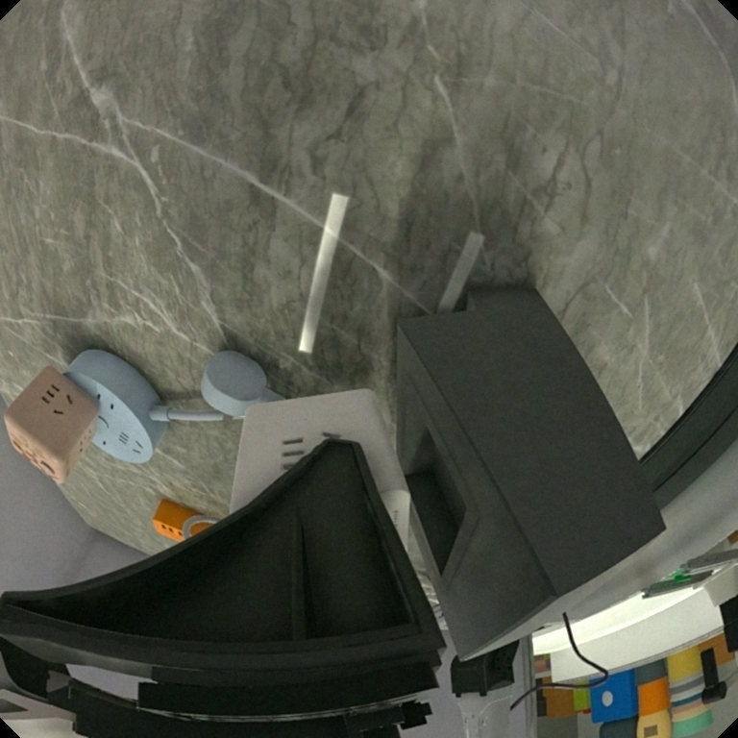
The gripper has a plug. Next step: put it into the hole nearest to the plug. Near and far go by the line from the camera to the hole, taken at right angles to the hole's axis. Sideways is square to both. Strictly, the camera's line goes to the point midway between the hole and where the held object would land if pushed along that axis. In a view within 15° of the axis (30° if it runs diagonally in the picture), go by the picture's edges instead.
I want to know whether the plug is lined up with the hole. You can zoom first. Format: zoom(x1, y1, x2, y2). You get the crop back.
zoom(180, 250, 580, 650)
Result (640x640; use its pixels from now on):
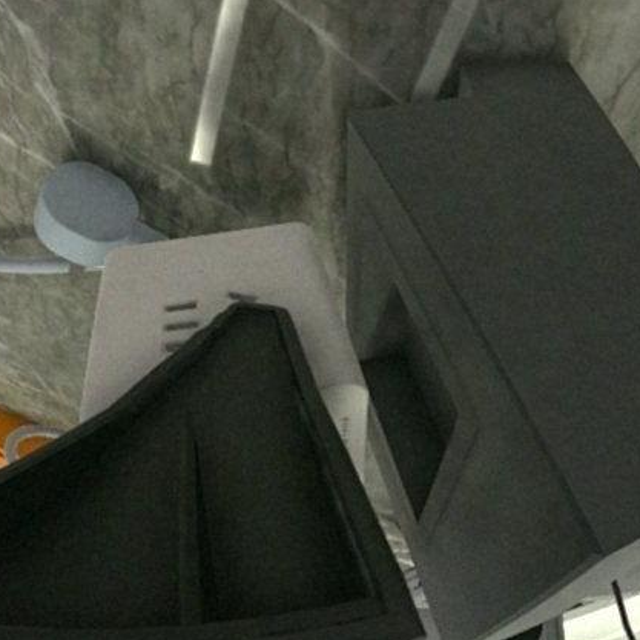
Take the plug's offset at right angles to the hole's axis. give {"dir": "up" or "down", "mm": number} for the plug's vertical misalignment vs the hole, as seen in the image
{"dir": "up", "mm": 7.1}
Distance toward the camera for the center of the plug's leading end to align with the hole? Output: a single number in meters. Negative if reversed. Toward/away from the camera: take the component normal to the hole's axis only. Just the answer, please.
0.0079
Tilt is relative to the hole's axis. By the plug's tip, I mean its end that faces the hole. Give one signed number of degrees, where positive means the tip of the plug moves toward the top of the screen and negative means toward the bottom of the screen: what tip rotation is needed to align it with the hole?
1.8
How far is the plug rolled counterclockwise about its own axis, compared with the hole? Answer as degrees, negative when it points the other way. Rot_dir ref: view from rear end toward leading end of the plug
4.7
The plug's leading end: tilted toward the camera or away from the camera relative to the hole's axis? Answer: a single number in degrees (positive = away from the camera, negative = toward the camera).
-1.4
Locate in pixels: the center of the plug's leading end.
(338, 367)
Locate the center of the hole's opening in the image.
(393, 381)
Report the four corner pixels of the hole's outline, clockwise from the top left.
(363, 218), (458, 413), (417, 524), (356, 362)
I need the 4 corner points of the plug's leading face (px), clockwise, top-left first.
(313, 223), (370, 384), (363, 506), (320, 356)
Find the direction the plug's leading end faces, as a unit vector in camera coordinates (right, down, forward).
[0.98, -0.14, 0.12]
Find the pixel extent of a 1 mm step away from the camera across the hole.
1.0
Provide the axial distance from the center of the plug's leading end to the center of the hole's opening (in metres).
0.0118
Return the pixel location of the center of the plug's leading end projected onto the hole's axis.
(349, 392)
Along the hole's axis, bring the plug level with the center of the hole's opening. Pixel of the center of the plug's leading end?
(380, 357)
